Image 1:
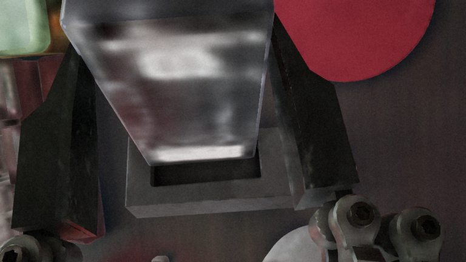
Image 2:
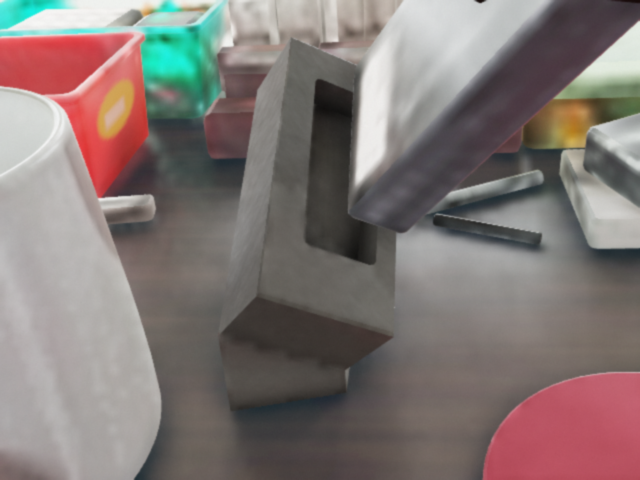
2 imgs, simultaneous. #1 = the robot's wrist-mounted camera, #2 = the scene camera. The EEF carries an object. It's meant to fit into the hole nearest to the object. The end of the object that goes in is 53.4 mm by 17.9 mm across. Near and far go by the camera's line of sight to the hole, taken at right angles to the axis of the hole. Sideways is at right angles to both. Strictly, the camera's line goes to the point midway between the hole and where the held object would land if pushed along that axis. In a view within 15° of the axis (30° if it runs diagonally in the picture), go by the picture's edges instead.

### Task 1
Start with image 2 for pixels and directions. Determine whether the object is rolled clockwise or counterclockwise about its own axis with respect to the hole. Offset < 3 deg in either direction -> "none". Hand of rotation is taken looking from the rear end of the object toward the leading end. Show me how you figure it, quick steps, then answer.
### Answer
Across its leading end, its midline runs from (347, 138) to (403, 159)
Matched to the hole, that would run from (347, 138) to (403, 159)
So it's rolled about 0°
Answer: none

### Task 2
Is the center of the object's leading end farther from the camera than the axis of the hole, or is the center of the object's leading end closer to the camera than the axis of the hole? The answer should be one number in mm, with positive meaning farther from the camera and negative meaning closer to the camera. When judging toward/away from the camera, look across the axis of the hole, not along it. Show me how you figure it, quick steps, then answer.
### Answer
Image 2: leading end at (375, 149), hole at (344, 166)
Image 1: leading end at (201, 147), hole at (205, 162)
Let g be the gap along the axis, d the offset away from image 2's camera, and s the offset to the right in image 2
s ≈ 3.2 mm
In image 2 it looks 9.5 mm out along the axis: 0.7 g + 0.71 d - 0.01 s = 9.5
In image 1 it looks -0.7 mm across the axis (right is positive): -0.79 d + 0.62 s = -0.7
Solving: g = 10.2 mm, d = 3.4 mm
Answer: 3.4

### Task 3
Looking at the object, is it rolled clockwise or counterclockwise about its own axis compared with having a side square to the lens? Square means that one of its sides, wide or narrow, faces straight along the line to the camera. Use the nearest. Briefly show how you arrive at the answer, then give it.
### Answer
Across its leading end, its midline runs from (347, 138) to (403, 159)
Square to the camera, that would run from (352, 127) to (399, 170)
So it's rolled about 29° counterclockwise
Answer: counterclockwise

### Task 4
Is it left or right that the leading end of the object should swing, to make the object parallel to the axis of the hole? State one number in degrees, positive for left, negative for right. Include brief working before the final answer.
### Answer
Leading end at (375, 149)
50 mm back along its center line: (482, 27)
If it were straight, that would be at (486, 28)
The difference has a component of 4.1 px left
At about 4.42 px/mm, that's 4.1 / 4.42 = 0.9 mm
Its rear end leans asin(0.9 / 50) = 1° that way, so its leading end points right
Answer: 1

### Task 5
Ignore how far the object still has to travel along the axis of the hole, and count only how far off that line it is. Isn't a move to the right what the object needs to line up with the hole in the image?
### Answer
No

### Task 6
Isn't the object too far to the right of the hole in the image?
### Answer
Yes

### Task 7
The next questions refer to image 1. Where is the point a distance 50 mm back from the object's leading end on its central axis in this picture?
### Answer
(191, 102)

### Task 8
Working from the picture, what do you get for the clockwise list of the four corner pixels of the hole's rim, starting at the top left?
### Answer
(150, 145), (259, 138), (263, 179), (150, 187)

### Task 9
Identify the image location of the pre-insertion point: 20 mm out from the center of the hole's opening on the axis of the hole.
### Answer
(203, 148)

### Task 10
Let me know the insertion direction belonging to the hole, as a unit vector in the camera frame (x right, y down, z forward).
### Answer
[0.01, 0.42, 0.91]

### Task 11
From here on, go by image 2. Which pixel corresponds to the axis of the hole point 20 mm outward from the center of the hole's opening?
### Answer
(379, 127)

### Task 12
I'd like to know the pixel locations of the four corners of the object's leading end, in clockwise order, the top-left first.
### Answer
(352, 69), (405, 90), (402, 237), (341, 217)

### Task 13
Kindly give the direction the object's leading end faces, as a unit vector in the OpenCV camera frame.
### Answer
[-0.43, 0.46, 0.78]

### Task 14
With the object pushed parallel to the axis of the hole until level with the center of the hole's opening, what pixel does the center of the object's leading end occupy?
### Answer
(358, 168)

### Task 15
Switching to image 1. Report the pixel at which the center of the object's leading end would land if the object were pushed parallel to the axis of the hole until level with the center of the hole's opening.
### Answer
(203, 154)
